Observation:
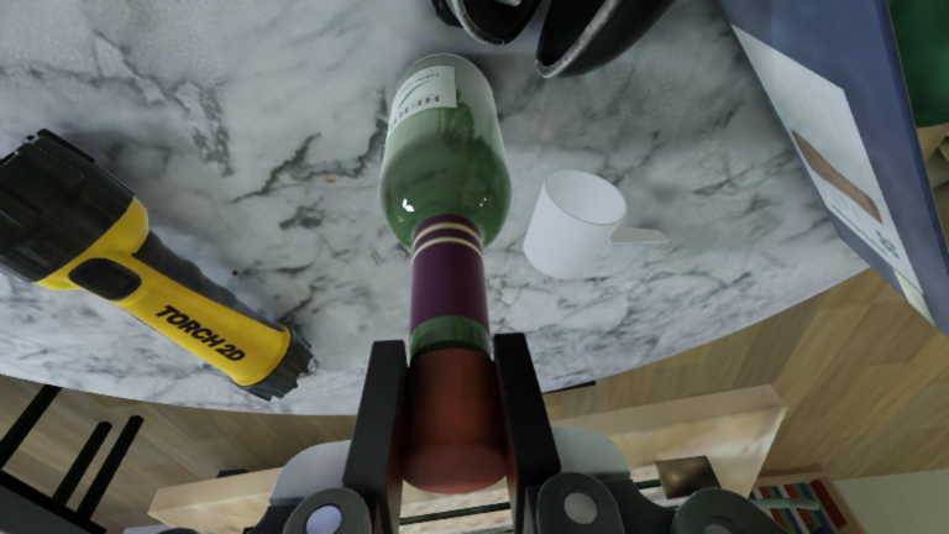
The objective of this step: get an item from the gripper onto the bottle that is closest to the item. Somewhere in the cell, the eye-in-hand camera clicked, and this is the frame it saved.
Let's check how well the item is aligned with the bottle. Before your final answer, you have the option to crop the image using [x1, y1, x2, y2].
[330, 290, 570, 530]
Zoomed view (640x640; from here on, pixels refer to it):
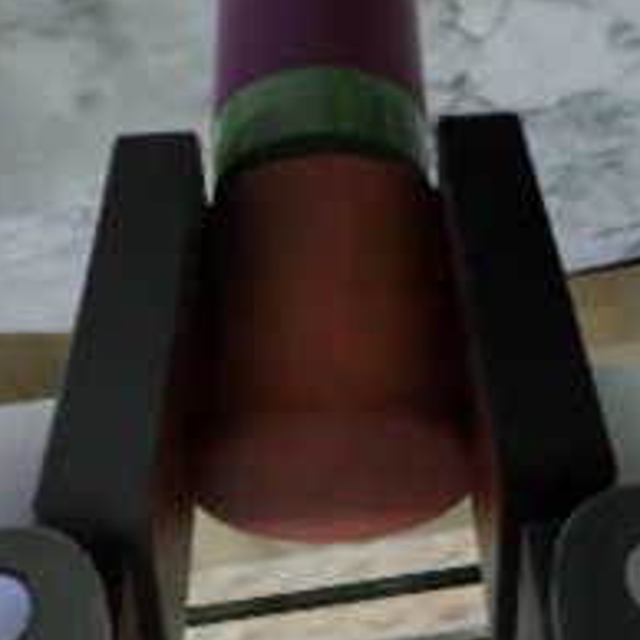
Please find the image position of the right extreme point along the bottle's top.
(433, 197)
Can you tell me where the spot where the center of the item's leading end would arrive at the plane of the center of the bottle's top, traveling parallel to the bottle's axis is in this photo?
(326, 200)
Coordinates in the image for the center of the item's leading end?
(327, 240)
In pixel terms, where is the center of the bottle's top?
(322, 201)
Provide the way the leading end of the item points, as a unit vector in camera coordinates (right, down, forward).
[-0.07, -0.63, 0.77]
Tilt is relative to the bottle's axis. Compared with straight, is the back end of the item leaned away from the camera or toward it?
Toward the camera
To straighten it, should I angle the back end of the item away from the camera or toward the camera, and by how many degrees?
Away from the camera, 3 degrees
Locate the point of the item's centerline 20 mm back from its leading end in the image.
(335, 456)
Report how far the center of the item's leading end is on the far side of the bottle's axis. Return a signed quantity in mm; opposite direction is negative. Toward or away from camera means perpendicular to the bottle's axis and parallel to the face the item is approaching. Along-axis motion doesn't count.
-0.2
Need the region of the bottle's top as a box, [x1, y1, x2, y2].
[211, 132, 432, 262]
